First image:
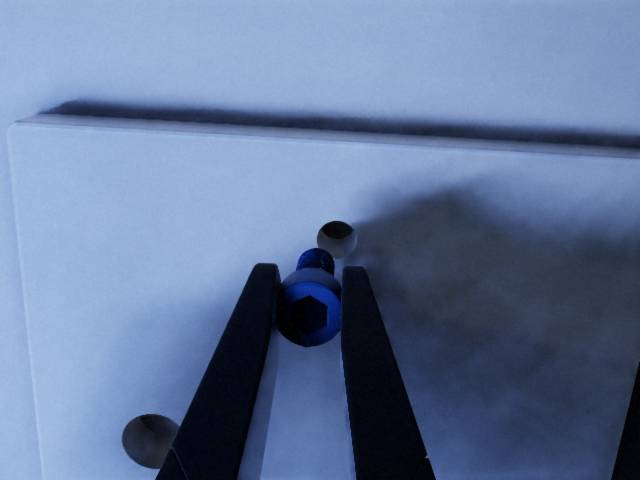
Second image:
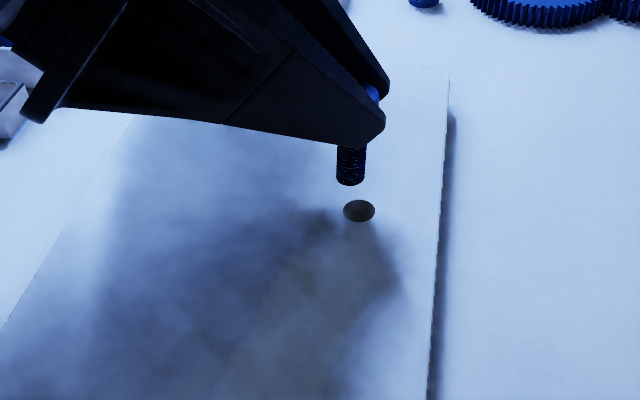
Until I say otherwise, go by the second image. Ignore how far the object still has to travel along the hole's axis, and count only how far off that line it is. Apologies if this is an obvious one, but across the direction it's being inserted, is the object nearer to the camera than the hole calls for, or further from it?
further
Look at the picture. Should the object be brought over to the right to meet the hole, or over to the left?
right
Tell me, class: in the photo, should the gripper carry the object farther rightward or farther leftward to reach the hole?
It should carry it farther rightward.
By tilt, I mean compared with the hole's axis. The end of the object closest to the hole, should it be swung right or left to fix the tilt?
It should be swung right.
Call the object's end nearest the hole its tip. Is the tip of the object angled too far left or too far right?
Too far left
